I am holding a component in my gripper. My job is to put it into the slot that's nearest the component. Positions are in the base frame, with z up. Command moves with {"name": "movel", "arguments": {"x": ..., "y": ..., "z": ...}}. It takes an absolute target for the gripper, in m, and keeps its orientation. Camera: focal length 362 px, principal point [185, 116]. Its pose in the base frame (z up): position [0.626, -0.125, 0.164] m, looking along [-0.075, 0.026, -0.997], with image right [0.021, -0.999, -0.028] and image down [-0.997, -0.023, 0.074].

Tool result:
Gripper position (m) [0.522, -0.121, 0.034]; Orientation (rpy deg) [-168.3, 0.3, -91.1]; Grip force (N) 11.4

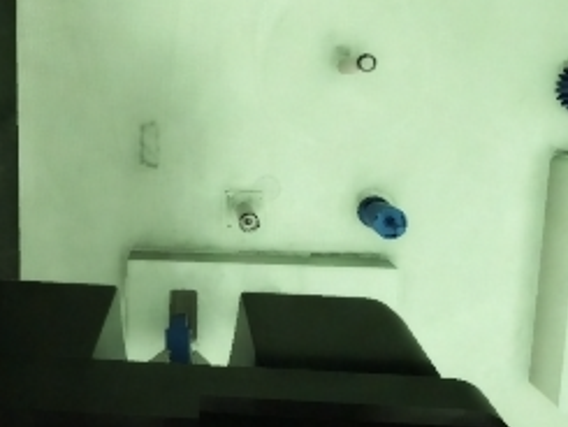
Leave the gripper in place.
{"name": "movel", "arguments": {"x": 0.522, "y": -0.121, "z": 0.034}}
